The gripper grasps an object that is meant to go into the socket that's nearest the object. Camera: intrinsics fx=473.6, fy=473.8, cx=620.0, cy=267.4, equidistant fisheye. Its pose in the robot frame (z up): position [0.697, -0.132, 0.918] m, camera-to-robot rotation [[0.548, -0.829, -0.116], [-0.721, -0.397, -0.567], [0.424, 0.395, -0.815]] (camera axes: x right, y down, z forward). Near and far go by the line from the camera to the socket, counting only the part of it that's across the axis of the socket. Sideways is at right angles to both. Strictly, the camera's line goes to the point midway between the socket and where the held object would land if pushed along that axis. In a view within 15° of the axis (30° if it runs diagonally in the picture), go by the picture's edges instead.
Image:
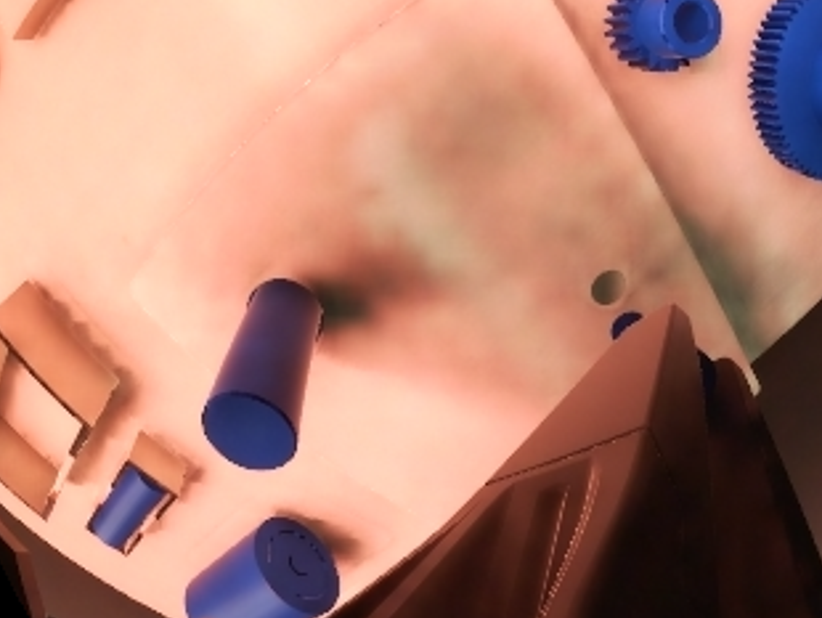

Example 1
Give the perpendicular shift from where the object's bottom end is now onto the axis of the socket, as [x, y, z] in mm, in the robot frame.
[3.0, -0.1, 0.0]
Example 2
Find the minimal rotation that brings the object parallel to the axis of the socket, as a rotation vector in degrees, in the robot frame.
[14, -5, 0]
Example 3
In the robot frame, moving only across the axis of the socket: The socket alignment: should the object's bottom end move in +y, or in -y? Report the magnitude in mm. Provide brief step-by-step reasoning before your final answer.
Move right ≈ 2.9 mm, along [0.95, -0.30, 0.00]
Move away from the camera ≈ -0.8 mm, along [-0.30, -0.95, 0.00]
y: 2.9 × -0.3 + -0.8 × -0.95 = -0.1 mm
Answer: -y, 0.1 mm
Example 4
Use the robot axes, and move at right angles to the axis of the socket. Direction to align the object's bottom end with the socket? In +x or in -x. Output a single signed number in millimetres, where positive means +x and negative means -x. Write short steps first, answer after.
Move right ≈ 2.9 mm, along [0.95, -0.30, 0.00]
Move away from the camera ≈ -0.8 mm, along [-0.30, -0.95, 0.00]
x: 2.9 × 0.95 + -0.8 × -0.3 = 3.0 mm
Answer: +3.0
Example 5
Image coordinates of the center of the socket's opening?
(609, 287)
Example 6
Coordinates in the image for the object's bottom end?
(629, 328)
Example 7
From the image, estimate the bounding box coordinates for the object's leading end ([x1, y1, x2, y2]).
[610, 310, 646, 346]
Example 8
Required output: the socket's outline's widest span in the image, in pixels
38 px
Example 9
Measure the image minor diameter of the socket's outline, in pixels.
31 px
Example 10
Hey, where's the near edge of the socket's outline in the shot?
(598, 276)
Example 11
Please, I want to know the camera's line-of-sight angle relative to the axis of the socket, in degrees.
36 deg
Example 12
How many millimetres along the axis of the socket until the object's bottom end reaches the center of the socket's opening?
14.5 mm
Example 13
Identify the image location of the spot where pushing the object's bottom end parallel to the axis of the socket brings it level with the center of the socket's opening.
(602, 298)
